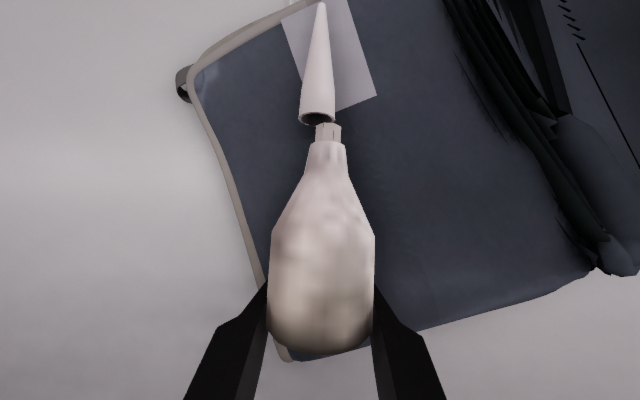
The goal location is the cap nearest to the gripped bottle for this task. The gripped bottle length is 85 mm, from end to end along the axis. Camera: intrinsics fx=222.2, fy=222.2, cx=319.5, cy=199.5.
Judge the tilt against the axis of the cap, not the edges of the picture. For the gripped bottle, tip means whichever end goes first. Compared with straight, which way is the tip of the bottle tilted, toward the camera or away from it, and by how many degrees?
Away from the camera, 4°
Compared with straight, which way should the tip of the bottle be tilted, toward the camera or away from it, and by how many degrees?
Toward the camera, 4°
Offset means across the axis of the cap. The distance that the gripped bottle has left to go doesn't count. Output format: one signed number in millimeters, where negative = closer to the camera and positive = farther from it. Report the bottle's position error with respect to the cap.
4.9
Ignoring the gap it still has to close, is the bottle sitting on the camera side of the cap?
No
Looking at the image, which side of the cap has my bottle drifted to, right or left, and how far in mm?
Right, 5.3 mm
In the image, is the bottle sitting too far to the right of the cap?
Yes
